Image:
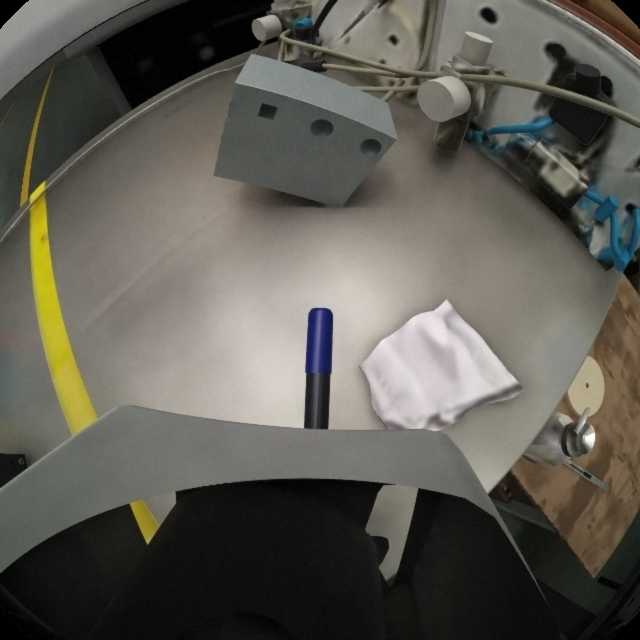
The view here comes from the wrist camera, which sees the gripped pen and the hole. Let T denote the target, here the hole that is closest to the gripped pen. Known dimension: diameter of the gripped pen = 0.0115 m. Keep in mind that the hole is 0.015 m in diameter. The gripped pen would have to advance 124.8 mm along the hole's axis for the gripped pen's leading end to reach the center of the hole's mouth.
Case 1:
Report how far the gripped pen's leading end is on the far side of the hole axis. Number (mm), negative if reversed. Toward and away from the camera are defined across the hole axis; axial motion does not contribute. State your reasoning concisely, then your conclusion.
Leading end at [320, 310], hole at [321, 128]
Gap along the axis ≈ 124.8 mm
Pushed straight in, it lands at [325, 136]
Its miss has a component of 7.9 px away from the camera
Scale that way ≈ 1.16 px/mm
Offset = 7.9 / 1.16 = 6.8 mm
=> 6.8
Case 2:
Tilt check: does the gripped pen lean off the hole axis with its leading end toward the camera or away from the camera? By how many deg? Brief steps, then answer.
If it were straight, the gripped pen would be seen about 69° from end-on
It's seen about 77° from end-on
Its rear end leans 77 - 69 = 8° away from the camera, so its leading end points toward the camera
=> Toward, 8°
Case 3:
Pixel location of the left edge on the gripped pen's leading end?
[309, 309]
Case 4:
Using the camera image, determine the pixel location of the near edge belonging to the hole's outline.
[322, 119]
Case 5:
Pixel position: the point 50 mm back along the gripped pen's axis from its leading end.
[316, 423]
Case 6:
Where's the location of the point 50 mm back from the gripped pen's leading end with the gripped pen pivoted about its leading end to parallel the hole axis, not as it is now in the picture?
[318, 424]
